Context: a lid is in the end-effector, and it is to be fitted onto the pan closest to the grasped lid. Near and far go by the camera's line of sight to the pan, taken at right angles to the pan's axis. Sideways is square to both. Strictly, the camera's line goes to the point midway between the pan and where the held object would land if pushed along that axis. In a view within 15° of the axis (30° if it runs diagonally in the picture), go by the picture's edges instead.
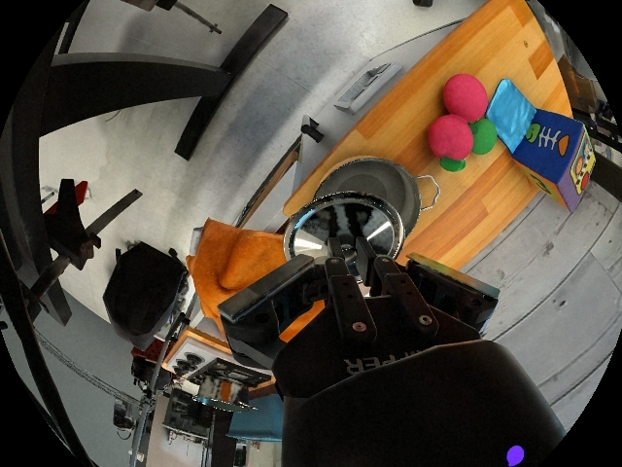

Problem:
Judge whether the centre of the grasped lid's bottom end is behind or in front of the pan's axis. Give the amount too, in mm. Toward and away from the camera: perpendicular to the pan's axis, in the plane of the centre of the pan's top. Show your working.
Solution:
Leading end at (345, 245), pan at (368, 214)
Gap along the axis ≈ 21.7 mm
Pushed straight on, it lands at (341, 230)
Its miss has a component of 6.7 px away from the viewer
Scale that way ≈ 0.97 px/mm
Offset = 6.7 / 0.97 = 6.9 mm
Final answer: 6.9 mm behind
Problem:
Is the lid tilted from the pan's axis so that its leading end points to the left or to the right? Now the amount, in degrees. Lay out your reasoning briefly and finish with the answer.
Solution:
Leading end at (345, 245)
10 mm back along its center line: (346, 254)
If it were straight, that would be at (346, 253)
The difference has a component of 0.3 px to the left
At about 1.3 px/mm, that's 0.3 / 1.3 = 0.2 mm
Its tail end leans asin(0.2 / 10) = 1° that way, so its leading end points to the right
Final answer: 1 deg right
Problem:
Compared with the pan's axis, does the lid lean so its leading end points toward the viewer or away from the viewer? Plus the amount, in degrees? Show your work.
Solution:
If it were straight, the lid would be seen about 39° from end-on
It's seen about 42° from end-on
Its tail end leans 42 - 39 = 3° away from the viewer, so its leading end points toward the viewer
Final answer: 3 deg toward
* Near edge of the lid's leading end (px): (324, 194)
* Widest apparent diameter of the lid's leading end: 122 px
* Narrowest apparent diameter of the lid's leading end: 93 px
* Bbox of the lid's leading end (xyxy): [283, 190, 403, 284]
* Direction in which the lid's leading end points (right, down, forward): [-0.01, -0.61, 0.79]
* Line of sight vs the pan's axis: 33 deg
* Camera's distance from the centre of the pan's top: 19.3 cm
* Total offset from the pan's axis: 27.6 mm
